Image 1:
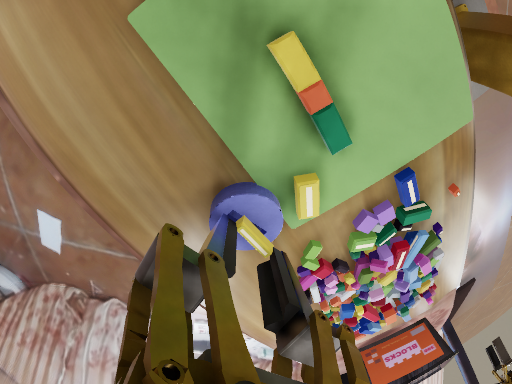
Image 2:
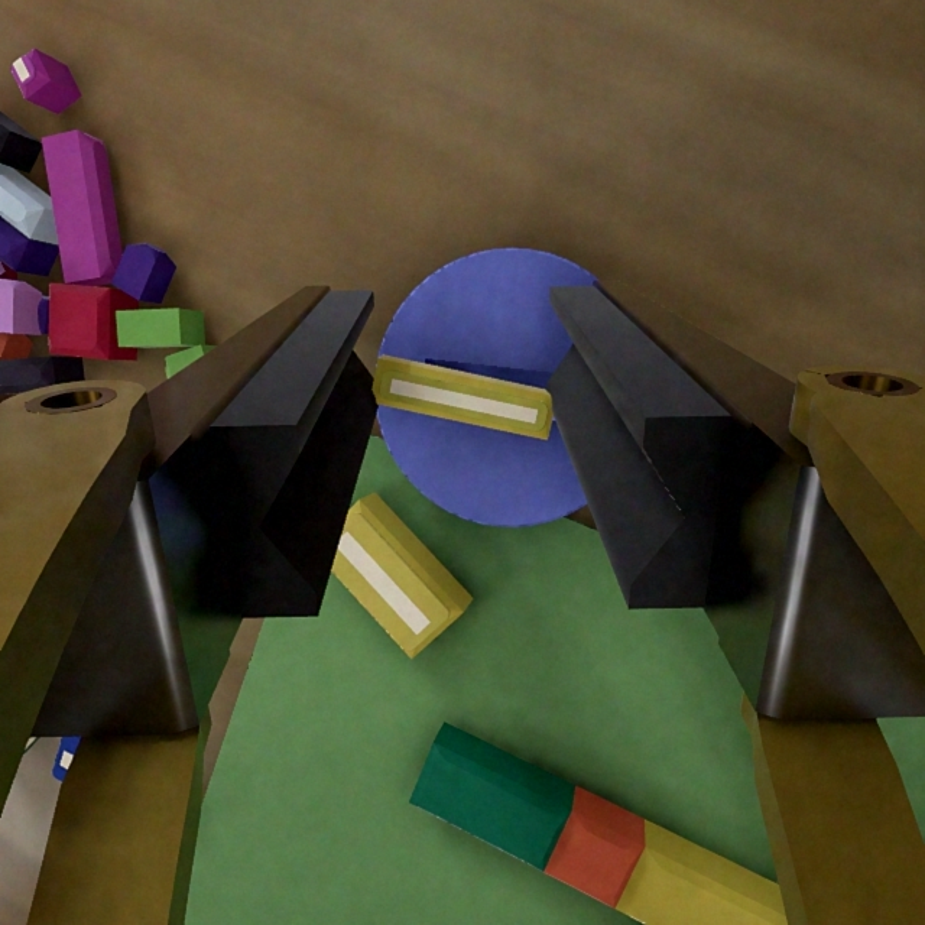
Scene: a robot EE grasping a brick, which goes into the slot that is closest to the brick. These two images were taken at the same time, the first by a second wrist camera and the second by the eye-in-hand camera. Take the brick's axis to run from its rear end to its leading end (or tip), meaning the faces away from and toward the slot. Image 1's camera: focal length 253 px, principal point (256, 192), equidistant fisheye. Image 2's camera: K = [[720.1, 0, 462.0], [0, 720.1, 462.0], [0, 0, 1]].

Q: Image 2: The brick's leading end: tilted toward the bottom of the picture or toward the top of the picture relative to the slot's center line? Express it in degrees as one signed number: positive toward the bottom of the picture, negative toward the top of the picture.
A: -5.0
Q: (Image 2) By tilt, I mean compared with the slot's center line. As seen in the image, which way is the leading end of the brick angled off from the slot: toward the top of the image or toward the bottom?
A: top
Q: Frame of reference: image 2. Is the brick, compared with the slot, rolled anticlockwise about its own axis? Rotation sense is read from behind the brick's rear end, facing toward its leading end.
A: no
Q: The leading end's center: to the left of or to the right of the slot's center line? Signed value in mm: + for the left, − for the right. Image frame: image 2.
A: 7
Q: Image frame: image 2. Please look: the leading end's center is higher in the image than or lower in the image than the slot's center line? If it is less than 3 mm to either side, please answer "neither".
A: neither
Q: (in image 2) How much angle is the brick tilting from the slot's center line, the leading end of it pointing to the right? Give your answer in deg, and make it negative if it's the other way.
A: -14.1
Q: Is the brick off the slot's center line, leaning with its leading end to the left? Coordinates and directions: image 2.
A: yes
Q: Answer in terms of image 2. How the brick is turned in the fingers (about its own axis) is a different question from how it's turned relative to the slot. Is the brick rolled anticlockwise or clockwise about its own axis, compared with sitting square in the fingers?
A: clockwise
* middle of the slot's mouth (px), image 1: (246, 225)
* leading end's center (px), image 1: (255, 233)
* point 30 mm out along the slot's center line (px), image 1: (249, 255)
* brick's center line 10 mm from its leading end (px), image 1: (254, 241)
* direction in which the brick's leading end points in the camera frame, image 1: [0.06, -0.35, 0.93]
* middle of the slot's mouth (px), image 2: (505, 390)
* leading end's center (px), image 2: (463, 393)
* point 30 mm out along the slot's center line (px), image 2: (471, 395)
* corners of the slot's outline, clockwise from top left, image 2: (425, 358), (594, 377), (588, 424), (420, 403)
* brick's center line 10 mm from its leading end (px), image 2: (464, 399)
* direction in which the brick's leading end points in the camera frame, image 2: [-0.02, -0.21, 0.98]
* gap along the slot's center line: 6 mm
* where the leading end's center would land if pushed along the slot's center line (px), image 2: (469, 392)
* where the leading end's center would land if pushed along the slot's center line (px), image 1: (254, 228)
